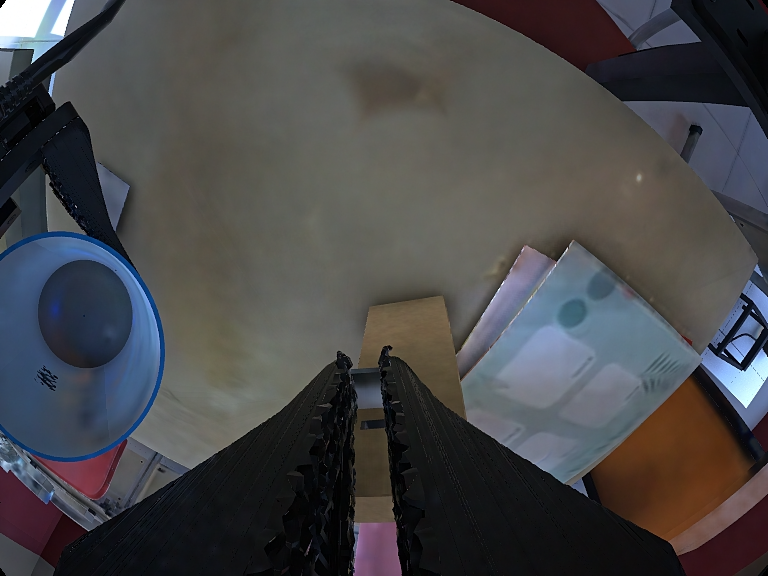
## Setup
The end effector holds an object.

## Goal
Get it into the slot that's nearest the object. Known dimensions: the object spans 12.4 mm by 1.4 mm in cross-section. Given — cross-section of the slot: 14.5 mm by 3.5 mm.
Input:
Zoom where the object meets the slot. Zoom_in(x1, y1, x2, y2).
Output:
zoom_in(270, 310, 440, 480)
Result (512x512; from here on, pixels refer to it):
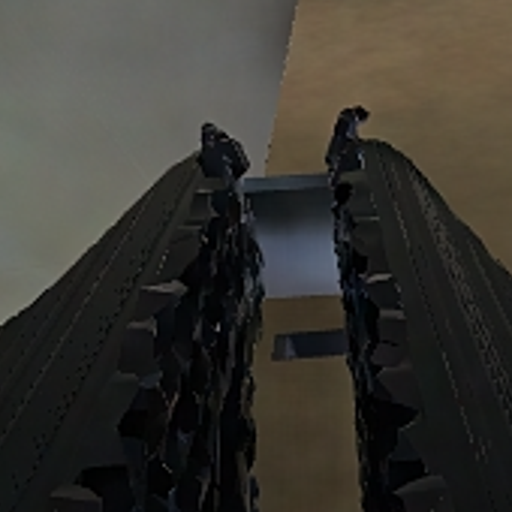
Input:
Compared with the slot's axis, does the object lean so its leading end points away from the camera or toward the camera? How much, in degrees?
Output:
away, 27°
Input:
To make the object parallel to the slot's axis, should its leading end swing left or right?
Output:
right
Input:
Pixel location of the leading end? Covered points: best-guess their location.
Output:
(313, 290)
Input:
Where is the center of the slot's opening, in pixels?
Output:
(344, 342)
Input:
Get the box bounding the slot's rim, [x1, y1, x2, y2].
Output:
[284, 325, 404, 357]
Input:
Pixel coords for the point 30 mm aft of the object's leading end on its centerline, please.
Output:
(293, 186)
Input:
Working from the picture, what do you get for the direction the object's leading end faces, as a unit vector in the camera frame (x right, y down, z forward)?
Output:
[0.03, 0.62, 0.79]
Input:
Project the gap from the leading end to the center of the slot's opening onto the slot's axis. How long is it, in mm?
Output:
9.9 mm
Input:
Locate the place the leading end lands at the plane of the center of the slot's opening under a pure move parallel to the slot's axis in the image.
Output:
(332, 343)
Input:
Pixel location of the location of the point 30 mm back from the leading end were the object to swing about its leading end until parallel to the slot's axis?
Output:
(243, 80)
